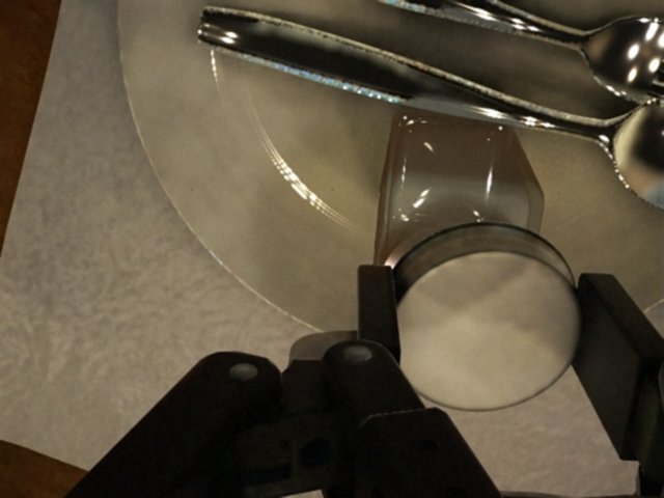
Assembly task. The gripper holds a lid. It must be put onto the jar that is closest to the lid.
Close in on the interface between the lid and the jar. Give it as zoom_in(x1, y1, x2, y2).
zoom_in(240, 110, 550, 420)
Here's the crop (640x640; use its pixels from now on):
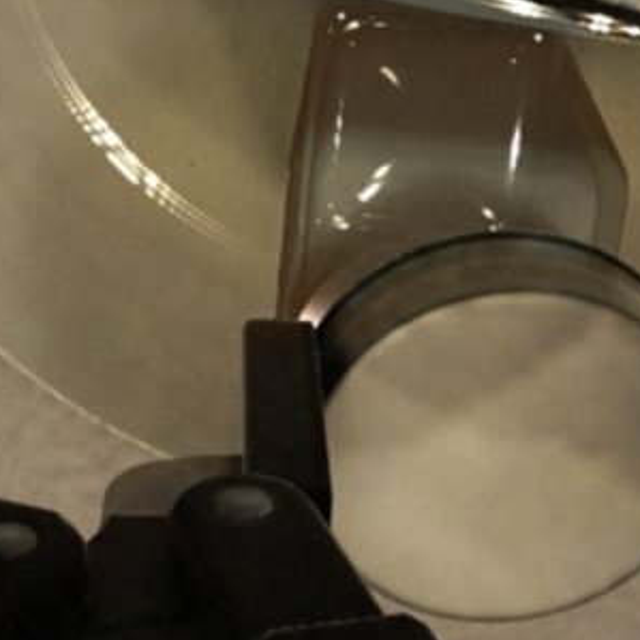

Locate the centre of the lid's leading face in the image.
[489, 407]

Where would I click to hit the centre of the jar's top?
[447, 385]

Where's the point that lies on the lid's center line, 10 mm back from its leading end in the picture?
[504, 460]

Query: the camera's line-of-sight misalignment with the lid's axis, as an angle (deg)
34

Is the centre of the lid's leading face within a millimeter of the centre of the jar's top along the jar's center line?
No

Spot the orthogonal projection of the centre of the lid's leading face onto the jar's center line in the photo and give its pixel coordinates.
[450, 414]

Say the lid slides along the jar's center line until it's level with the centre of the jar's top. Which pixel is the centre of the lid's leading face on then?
[485, 378]

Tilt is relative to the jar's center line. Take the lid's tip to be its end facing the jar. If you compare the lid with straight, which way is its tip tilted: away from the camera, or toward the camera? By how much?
Toward the camera, 7 degrees

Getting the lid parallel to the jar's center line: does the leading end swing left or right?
Right

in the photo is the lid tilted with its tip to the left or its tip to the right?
left
